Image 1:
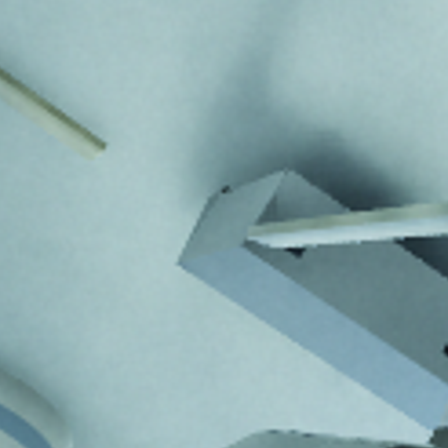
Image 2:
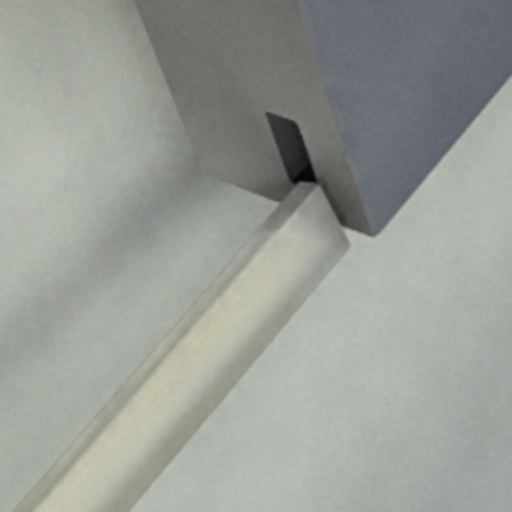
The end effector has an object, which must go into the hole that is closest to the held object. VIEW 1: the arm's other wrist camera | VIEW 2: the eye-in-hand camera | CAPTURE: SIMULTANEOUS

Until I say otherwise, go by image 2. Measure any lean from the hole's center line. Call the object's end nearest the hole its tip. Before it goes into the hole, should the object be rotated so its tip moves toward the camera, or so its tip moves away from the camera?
It should be rotated so its tip moves toward the camera.
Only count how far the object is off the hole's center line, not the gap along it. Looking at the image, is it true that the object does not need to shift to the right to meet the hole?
Yes
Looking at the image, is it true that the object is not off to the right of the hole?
No
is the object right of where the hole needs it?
yes
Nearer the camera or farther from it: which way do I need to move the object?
Nearer the camera.
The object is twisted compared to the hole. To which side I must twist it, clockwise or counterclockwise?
Clockwise
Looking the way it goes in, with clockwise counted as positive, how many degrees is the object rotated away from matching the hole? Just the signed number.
-13.6
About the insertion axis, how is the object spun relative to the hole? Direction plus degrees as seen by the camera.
CCW 13.6°
